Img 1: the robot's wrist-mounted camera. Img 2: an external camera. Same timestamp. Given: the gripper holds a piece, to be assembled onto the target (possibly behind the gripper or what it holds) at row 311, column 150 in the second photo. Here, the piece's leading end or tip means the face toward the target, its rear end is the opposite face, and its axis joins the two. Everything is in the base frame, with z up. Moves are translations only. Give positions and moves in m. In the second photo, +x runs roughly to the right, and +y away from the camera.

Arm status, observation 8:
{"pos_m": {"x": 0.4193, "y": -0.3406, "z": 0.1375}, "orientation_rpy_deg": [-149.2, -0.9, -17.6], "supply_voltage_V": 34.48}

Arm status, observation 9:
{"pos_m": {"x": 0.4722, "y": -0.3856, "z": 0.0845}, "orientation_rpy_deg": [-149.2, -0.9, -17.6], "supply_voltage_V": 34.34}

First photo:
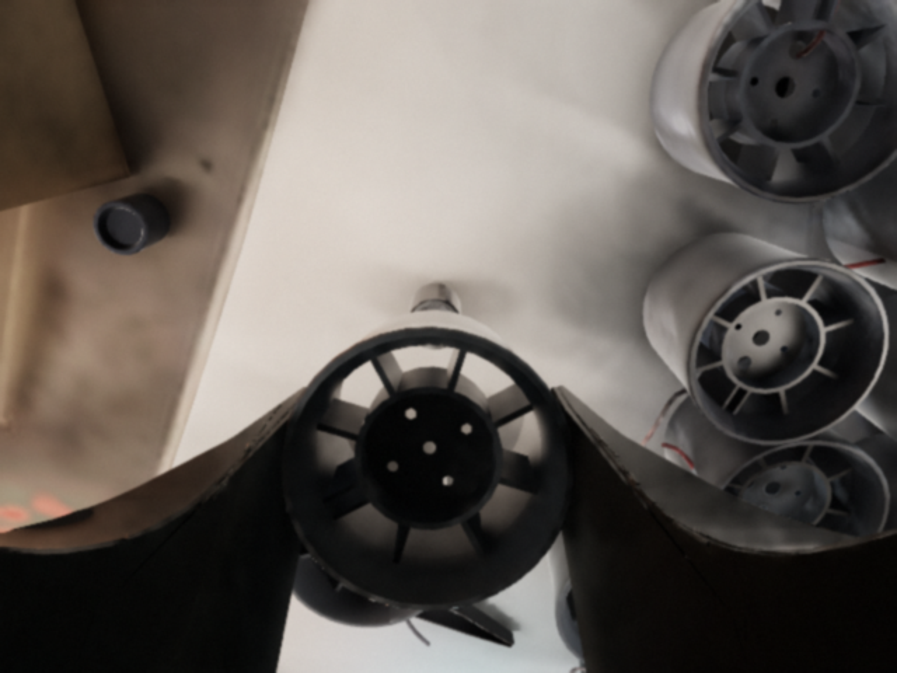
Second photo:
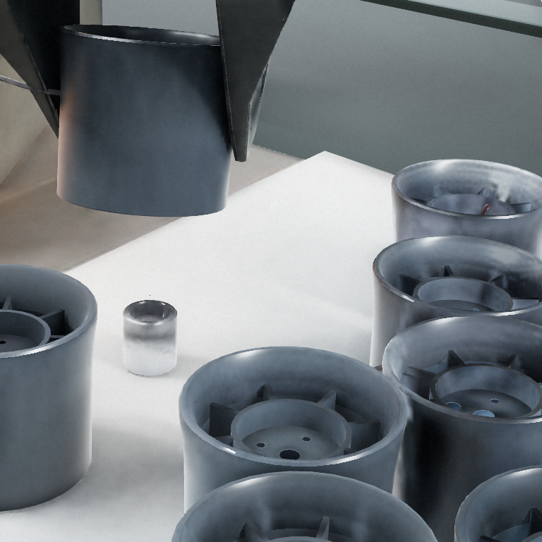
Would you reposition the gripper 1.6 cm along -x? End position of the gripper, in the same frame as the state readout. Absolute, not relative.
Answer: {"x": 0.4562, "y": -0.3856, "z": 0.0845}

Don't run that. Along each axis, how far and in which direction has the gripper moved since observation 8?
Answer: {"x": 0.0529, "y": -0.0450, "z": -0.0530}

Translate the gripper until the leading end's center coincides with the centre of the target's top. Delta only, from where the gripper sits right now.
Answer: {"x": 0.0026, "y": 0.0076, "z": -0.0429}
